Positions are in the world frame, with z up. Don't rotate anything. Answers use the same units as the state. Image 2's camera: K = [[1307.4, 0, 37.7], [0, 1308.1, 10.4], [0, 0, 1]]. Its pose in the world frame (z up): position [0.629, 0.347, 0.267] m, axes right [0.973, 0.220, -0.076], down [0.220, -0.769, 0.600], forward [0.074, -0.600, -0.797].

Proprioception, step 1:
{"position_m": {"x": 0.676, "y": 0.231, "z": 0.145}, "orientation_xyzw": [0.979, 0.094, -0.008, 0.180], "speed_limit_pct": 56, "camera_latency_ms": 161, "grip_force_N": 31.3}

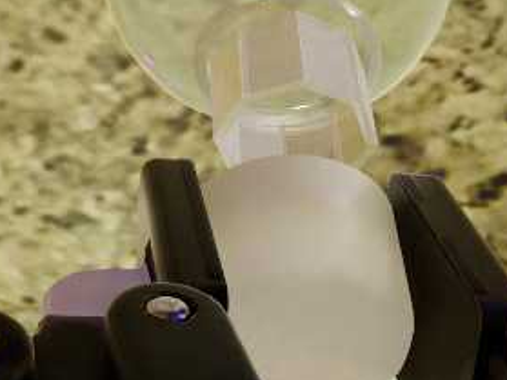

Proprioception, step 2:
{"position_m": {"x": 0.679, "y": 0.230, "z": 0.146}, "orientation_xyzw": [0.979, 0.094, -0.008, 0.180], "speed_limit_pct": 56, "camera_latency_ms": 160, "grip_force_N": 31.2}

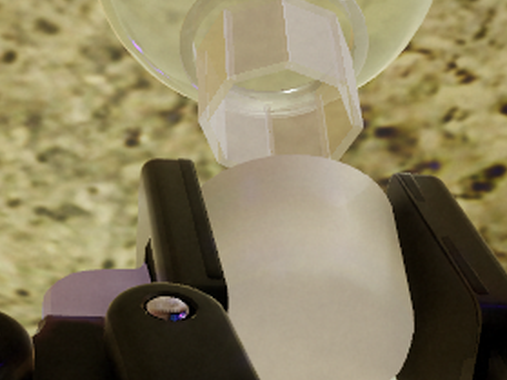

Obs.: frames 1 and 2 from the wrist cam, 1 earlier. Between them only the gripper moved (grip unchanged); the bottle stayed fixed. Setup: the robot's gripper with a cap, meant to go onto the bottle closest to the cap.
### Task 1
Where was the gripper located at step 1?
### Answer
{"x": 0.676, "y": 0.231, "z": 0.145}
